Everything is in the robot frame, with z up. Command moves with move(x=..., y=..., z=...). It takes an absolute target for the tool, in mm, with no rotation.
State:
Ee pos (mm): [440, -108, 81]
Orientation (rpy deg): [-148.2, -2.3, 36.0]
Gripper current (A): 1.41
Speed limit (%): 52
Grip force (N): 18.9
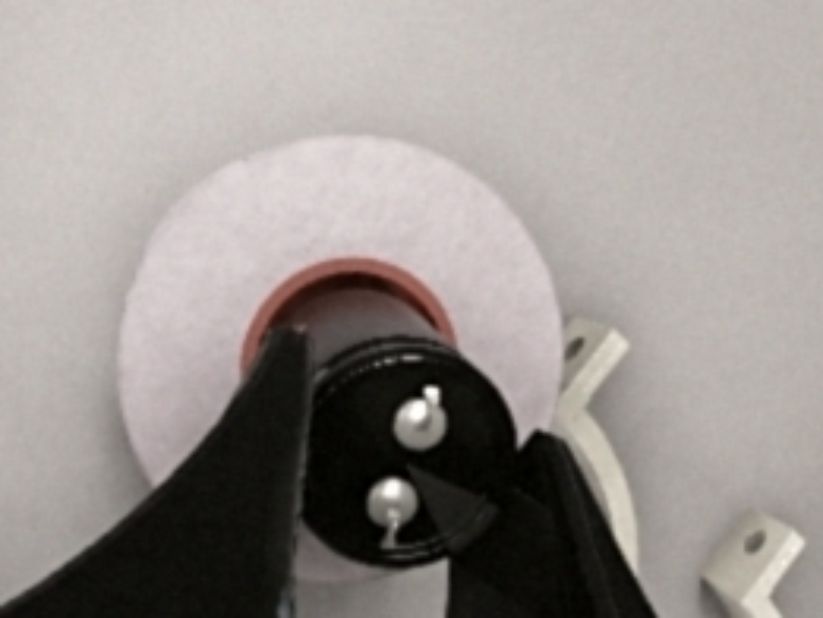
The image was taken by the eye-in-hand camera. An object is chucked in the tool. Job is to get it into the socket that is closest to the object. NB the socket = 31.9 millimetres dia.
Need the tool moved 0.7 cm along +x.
move(x=447, y=-108, z=81)
